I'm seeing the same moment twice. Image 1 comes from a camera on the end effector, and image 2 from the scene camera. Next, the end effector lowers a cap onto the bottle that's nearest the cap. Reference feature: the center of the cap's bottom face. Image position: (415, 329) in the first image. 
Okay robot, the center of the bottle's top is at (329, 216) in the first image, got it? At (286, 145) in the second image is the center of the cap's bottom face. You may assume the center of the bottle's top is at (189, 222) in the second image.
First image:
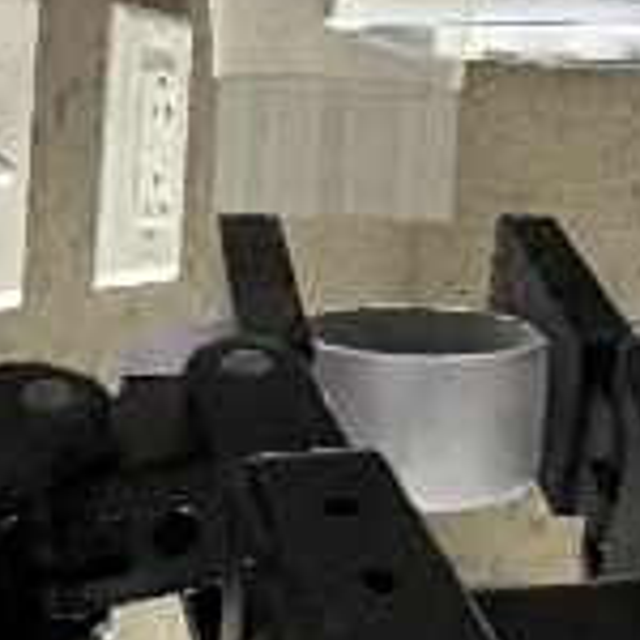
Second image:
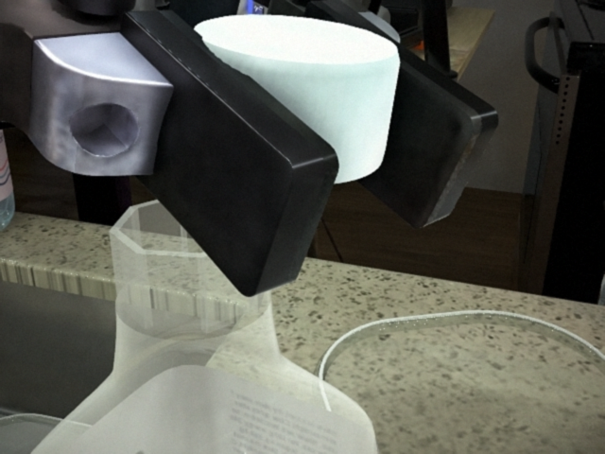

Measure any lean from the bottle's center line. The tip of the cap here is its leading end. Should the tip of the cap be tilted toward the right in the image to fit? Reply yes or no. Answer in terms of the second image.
yes
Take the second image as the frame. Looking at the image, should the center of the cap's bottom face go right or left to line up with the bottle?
Left
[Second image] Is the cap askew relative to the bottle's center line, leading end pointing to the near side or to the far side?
Far side
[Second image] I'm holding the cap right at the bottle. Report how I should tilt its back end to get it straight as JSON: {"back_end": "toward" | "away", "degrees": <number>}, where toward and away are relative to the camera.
{"back_end": "away", "degrees": 3}
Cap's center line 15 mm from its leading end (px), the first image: (408, 456)
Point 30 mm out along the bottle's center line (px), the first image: (310, 497)
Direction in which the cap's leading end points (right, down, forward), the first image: [0.03, -1.00, -0.02]
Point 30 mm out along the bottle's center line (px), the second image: (177, 30)
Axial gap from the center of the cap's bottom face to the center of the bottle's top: 12.7 mm
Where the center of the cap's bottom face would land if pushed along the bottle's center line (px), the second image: (286, 219)
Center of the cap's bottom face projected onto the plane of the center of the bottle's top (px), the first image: (422, 217)
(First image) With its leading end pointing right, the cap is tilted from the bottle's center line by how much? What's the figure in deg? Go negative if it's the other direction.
-1
